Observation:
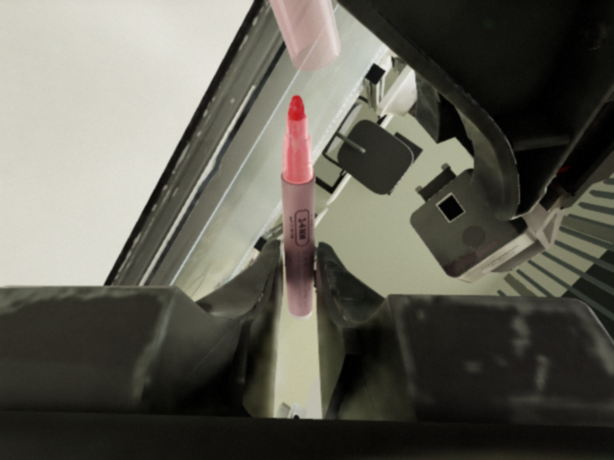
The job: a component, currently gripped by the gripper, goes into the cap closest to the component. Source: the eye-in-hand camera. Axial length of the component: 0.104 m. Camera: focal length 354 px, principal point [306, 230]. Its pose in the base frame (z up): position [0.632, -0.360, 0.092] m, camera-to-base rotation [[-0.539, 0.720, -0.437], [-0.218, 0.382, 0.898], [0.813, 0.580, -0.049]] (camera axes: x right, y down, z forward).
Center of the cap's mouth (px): [316, 54]
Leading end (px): [296, 95]
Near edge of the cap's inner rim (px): [321, 66]
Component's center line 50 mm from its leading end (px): [299, 228]
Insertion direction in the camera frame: [-0.28, -0.48, -0.83]
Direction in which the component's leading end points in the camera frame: [0.00, -0.73, -0.69]
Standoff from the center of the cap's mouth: 9 mm
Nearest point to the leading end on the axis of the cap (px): [324, 82]
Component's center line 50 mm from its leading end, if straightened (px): [335, 197]
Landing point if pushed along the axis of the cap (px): [286, 68]

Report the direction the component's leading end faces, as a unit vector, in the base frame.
[-0.22, -0.89, -0.39]

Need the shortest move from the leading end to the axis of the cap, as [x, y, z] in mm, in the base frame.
[-6.2, -3.5, 4.2]

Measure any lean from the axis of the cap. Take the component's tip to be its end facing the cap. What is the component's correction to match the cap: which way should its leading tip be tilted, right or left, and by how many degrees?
Left, 18.9 degrees

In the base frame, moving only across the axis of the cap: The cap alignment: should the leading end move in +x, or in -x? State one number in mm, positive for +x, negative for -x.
-6

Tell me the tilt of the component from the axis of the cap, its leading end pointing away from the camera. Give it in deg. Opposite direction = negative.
13.8

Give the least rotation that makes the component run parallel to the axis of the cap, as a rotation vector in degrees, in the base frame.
[5, -10, 20]
